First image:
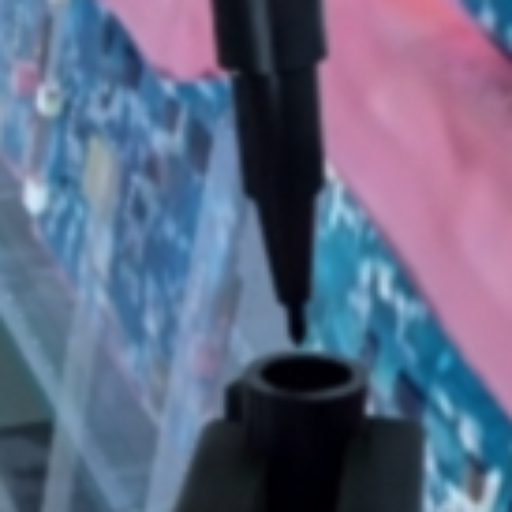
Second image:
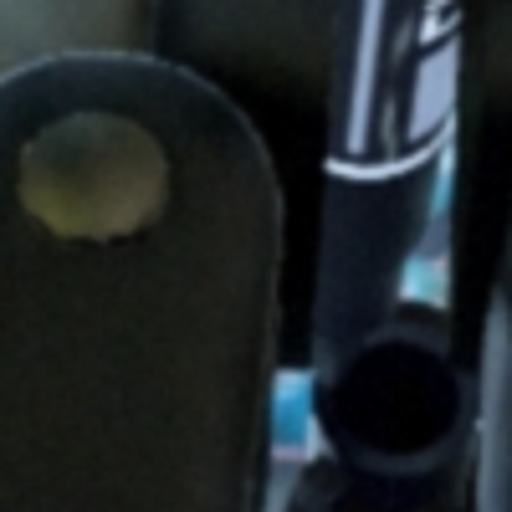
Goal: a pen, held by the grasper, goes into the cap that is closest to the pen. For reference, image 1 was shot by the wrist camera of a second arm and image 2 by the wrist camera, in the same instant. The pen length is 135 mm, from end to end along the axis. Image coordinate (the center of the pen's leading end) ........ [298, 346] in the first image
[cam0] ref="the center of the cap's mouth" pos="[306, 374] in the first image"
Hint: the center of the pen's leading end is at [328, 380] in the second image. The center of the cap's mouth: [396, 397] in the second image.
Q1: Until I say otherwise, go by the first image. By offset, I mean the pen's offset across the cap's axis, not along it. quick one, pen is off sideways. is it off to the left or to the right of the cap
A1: to the left
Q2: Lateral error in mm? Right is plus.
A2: -0.8 mm
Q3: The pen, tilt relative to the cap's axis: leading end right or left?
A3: Right
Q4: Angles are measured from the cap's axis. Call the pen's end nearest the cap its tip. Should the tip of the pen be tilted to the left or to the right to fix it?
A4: The tip should be tilted to the left.
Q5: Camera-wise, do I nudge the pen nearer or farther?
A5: nearer
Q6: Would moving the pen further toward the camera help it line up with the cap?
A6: Yes
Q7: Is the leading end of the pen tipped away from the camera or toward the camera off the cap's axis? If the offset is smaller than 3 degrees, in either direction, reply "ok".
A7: ok
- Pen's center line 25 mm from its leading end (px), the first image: [274, 75]
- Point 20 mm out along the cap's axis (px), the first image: [313, 152]
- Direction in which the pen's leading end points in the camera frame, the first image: [0.06, 0.97, 0.24]
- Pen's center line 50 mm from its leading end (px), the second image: [376, 8]
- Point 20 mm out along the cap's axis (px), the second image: [422, 234]
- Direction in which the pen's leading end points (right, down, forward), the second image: [-0.06, 0.58, 0.81]
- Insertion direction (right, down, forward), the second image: [-0.07, 0.67, 0.74]
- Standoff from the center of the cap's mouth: 0.8 mm
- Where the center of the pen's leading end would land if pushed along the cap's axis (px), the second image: [327, 386]
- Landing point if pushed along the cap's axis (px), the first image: [298, 354]
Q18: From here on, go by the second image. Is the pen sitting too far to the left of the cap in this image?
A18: Yes
